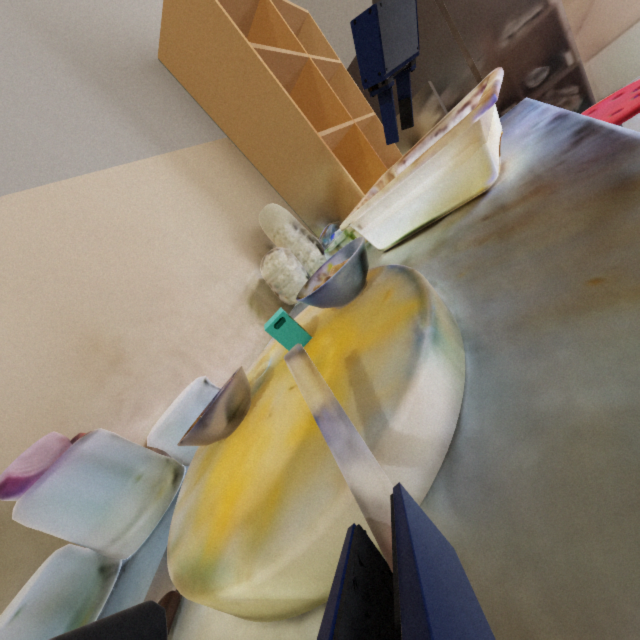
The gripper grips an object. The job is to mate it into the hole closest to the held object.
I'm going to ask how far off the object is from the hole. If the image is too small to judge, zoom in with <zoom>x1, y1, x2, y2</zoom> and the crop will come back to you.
<zoom>200, 300, 340, 440</zoom>
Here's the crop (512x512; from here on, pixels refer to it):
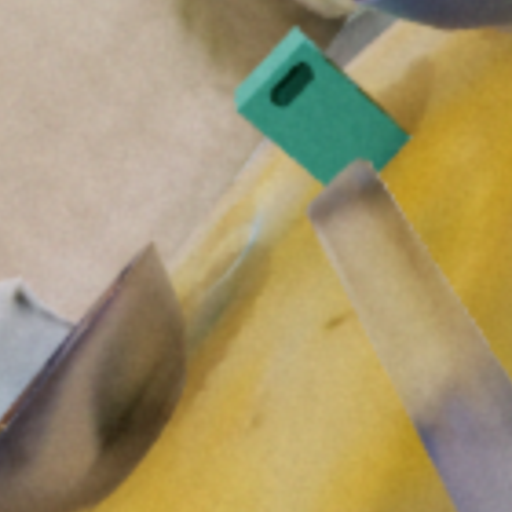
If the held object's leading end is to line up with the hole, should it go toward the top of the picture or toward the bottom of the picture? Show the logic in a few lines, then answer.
Leading end at (339, 190), hole at (291, 85)
Gap along the axis ≈ 151.6 mm
Pushed straight in, it lands at (287, 68)
Its miss has a component of 16.7 px toward the top of the picture
Scale that way ≈ 2.53 px/mm
Offset = 16.7 / 2.53 = 6.6 mm
Answer: Down
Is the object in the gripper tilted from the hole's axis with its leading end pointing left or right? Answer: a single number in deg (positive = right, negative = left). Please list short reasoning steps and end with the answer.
Leading end at (339, 190)
50 mm back along its center line: (441, 368)
If it were straight, that would be at (381, 289)
The difference has a component of 66.4 px right
At about 6.03 px/mm, that's 66.4 / 6.03 = 11.0 mm
Its rear end leans asin(11.0 / 50) = 13° that way, so its leading end points left
Answer: -13
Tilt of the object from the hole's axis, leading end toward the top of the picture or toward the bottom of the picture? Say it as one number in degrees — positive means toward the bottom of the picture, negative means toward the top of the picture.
-21
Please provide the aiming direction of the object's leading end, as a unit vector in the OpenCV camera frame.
[-0.44, -0.50, 0.75]
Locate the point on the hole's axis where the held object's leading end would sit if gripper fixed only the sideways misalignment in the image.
(346, 218)
